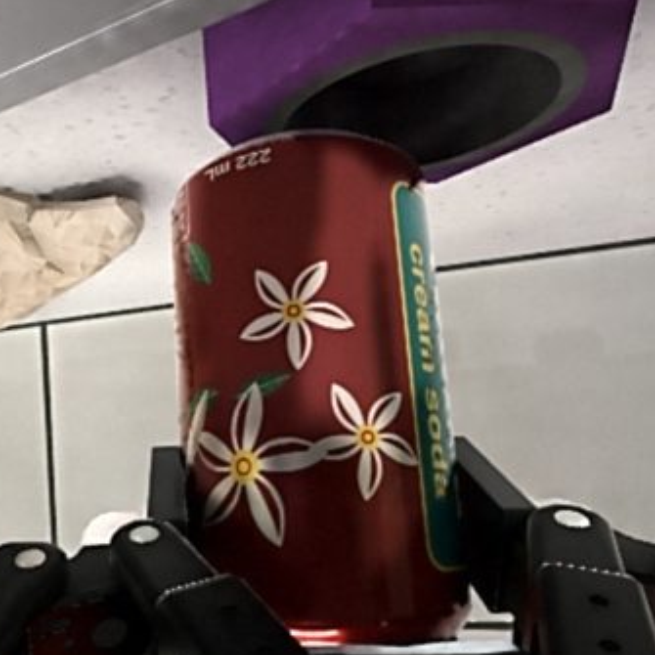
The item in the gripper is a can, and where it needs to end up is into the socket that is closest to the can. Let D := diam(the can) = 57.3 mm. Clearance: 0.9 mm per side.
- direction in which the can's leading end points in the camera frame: [-0.03, -0.98, 0.20]
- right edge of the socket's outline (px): (558, 93)
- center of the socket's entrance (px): (413, 120)
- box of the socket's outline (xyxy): [281, 44, 562, 172]
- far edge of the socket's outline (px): (407, 168)

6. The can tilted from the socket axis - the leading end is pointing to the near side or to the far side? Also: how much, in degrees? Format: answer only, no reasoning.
far side, 7 degrees

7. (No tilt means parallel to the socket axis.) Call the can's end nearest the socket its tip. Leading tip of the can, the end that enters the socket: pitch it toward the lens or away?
Toward the lens
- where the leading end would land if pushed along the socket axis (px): (288, 139)
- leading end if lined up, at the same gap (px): (417, 166)
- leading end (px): (292, 183)

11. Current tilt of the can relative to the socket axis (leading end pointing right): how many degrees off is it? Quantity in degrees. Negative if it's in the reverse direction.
0
